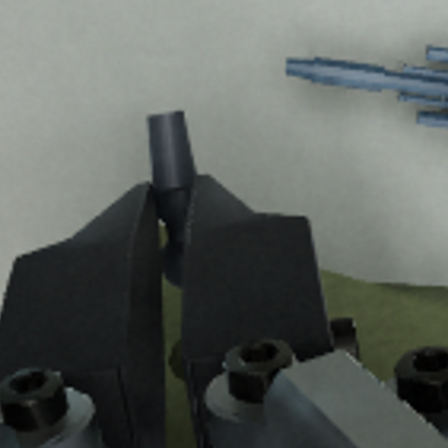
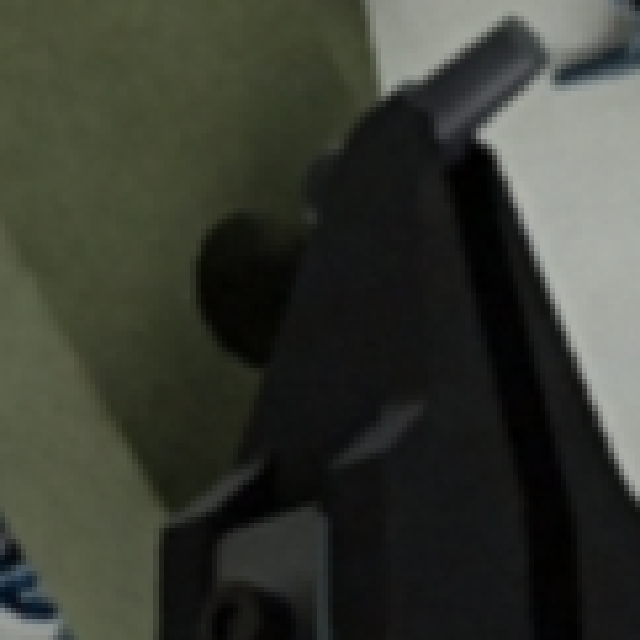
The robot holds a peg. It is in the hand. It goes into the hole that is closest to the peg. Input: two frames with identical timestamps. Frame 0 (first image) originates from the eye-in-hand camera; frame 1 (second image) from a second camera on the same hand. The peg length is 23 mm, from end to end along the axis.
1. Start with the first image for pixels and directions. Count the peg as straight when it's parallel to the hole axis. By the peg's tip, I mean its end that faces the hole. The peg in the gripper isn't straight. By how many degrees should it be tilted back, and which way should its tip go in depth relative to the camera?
22°, tip away from the camera
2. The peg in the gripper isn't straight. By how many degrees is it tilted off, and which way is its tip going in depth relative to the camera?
22°, tip toward the camera
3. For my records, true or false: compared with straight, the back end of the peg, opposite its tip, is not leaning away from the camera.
False
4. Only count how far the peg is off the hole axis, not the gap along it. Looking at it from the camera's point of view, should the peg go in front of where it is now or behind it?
front
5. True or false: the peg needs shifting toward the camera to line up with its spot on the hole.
True
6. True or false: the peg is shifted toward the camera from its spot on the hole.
False
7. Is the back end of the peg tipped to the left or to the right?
right
